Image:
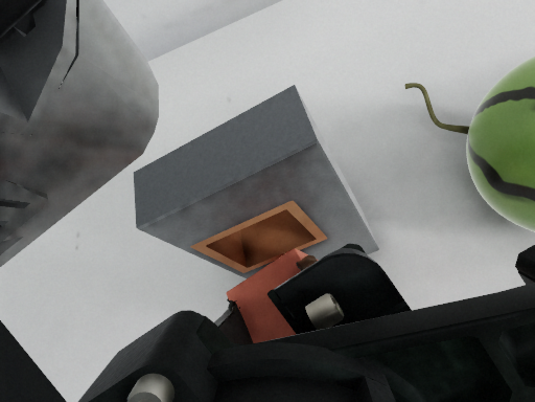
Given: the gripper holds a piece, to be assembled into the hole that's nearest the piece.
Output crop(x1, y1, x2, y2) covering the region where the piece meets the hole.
crop(150, 150, 370, 370)
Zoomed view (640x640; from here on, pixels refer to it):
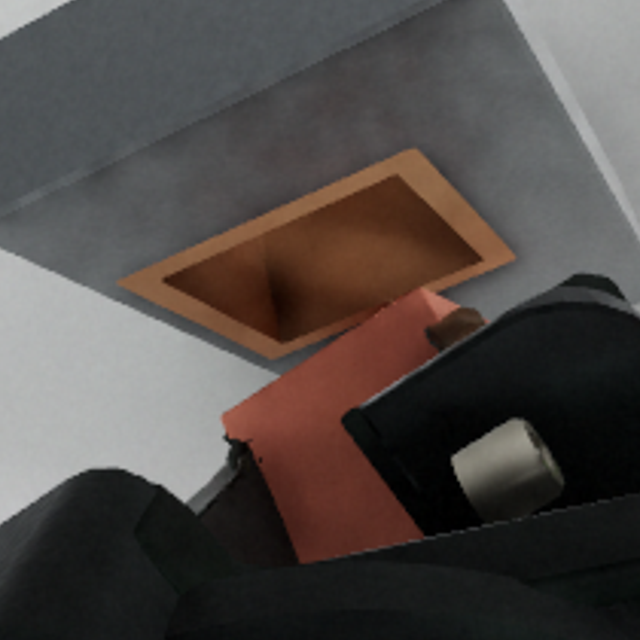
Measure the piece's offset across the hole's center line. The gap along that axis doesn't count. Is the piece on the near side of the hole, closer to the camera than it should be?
No
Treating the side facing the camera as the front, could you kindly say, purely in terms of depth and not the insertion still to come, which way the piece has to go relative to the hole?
Toward the front
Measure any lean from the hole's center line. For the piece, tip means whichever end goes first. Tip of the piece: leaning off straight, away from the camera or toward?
Toward
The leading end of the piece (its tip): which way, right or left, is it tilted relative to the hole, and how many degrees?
Left, 12°
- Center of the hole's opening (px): (332, 269)
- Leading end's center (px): (363, 363)
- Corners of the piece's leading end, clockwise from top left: (217, 415), (419, 284), (490, 319), (319, 426)
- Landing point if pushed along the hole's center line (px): (348, 305)
